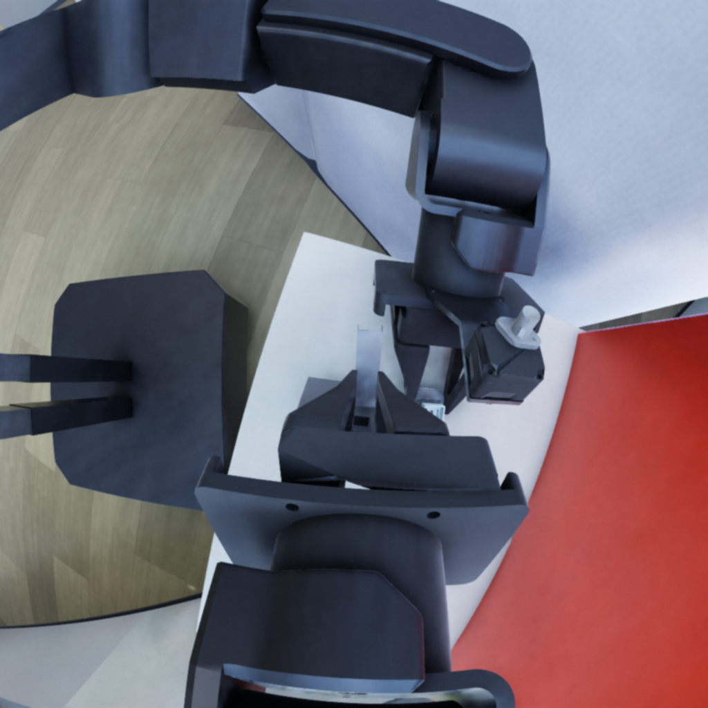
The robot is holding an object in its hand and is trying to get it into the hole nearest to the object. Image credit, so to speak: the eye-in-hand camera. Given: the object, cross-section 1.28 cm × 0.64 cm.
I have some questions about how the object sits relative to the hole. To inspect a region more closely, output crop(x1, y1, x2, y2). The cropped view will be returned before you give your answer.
crop(310, 320, 440, 450)
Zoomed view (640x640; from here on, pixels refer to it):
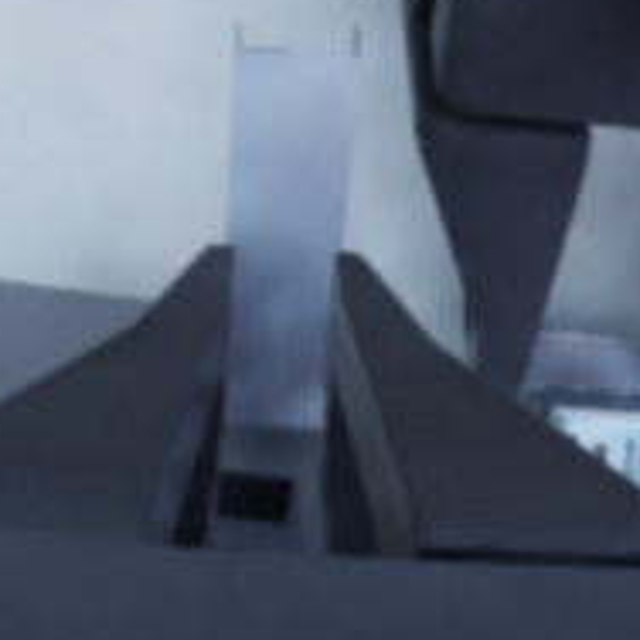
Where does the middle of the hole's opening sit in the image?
(229, 494)
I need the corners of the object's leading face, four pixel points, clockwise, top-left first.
(221, 387), (326, 393), (326, 429), (218, 423)
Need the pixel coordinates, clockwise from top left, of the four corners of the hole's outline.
(171, 464), (293, 480), (290, 524), (163, 508)
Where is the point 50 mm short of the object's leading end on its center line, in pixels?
(297, 45)
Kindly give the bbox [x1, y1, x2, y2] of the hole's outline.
[163, 464, 293, 524]
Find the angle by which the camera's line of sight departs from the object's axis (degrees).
48 deg
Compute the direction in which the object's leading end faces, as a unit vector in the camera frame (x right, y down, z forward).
[-0.03, 0.83, 0.56]
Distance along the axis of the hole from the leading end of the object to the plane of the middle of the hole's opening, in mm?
3 mm
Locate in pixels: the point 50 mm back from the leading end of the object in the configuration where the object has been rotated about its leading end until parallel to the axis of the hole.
(327, 30)
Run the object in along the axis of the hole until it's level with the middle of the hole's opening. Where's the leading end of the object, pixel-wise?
(270, 427)
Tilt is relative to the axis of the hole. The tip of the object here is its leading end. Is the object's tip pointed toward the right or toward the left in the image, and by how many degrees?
Toward the right, 3°
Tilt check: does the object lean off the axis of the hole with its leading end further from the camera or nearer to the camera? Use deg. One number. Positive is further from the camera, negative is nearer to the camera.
5
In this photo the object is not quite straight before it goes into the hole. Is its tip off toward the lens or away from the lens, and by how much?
Away from the lens, 5°
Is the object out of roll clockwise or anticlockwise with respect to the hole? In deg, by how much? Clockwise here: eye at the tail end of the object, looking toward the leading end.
anticlockwise, 2 deg
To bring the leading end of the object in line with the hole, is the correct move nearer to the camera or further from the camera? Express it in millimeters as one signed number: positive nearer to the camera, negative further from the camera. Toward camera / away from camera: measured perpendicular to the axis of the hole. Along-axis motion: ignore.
14
